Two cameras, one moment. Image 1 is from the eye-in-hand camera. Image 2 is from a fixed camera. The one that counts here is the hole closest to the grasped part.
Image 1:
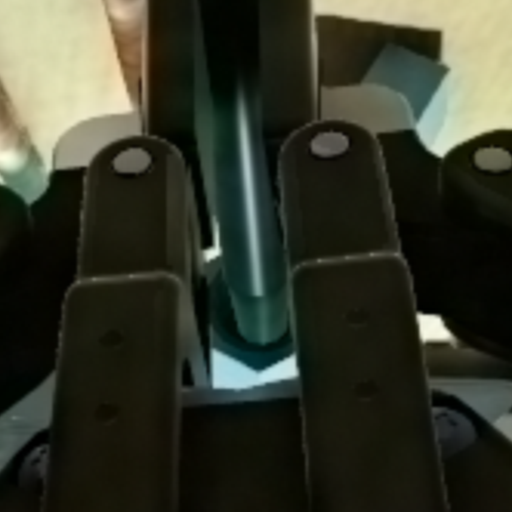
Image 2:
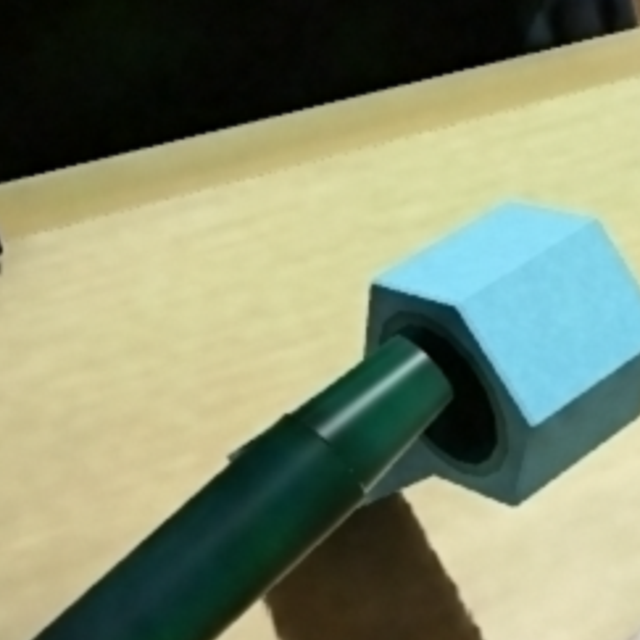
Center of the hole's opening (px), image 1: [260, 301]
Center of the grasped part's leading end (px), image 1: [263, 325]
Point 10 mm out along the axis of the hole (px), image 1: [257, 276]
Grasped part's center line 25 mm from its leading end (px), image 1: [253, 224]
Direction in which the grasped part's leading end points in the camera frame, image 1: [0.10, 0.81, 0.58]
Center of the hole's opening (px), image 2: [441, 395]
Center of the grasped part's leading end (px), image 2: [424, 366]
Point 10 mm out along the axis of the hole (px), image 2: [370, 442]
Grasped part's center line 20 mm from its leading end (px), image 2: [279, 498]
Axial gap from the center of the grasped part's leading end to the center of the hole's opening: 3 mm
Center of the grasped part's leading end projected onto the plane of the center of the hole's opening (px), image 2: [442, 354]
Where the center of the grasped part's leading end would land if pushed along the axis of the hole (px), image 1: [263, 331]
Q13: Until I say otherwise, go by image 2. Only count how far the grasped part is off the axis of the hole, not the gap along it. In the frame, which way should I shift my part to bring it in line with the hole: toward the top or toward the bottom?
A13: bottom
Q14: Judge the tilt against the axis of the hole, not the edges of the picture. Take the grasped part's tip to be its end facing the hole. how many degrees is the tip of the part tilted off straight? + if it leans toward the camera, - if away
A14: +14°
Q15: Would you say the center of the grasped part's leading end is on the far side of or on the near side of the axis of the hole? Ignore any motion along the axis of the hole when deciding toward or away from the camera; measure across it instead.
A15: Near side
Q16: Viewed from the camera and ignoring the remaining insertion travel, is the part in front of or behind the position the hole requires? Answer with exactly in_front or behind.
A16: in_front
